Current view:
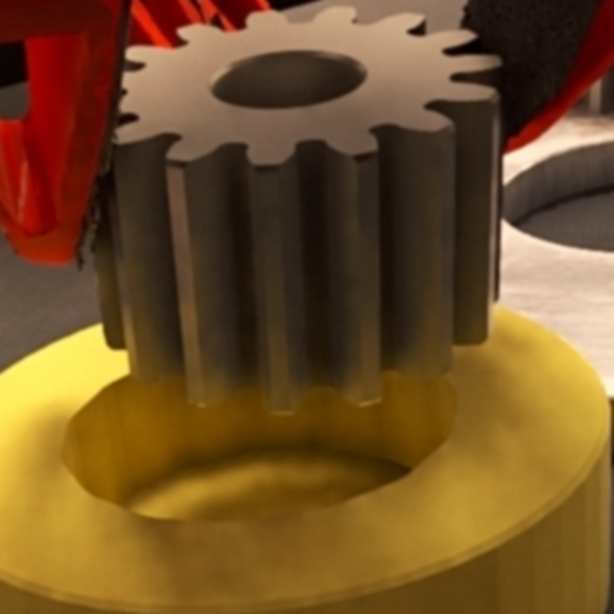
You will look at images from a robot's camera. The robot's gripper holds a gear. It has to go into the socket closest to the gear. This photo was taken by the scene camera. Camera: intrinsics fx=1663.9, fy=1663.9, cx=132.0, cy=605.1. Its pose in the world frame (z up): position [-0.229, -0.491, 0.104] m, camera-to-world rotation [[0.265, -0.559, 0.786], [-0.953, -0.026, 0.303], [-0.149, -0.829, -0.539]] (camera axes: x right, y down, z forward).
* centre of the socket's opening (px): (256, 419)
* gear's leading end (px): (298, 313)
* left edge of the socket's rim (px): (60, 443)
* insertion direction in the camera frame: [0.15, 0.83, 0.54]
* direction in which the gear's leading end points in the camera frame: [0.10, 0.79, 0.61]
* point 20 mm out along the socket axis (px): (235, 244)
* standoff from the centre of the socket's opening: 9 mm
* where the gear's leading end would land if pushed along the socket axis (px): (306, 389)

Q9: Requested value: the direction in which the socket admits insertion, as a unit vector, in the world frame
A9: [0.00, 0.00, -1.00]

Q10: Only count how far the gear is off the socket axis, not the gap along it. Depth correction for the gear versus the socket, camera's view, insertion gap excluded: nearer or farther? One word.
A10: nearer

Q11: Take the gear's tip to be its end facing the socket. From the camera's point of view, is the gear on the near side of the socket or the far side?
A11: The far side.

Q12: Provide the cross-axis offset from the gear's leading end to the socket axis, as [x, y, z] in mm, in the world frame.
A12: [-6.8, 4.2, 0.0]

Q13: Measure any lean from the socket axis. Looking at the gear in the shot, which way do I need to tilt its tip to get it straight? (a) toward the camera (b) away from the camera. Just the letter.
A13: a

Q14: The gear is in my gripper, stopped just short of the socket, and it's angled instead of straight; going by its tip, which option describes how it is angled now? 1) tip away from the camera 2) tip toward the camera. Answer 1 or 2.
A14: 1

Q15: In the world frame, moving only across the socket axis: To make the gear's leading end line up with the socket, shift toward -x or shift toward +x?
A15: -x

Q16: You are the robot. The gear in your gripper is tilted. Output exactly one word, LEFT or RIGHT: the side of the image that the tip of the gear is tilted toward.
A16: LEFT

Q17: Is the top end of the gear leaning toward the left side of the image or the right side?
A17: Right side
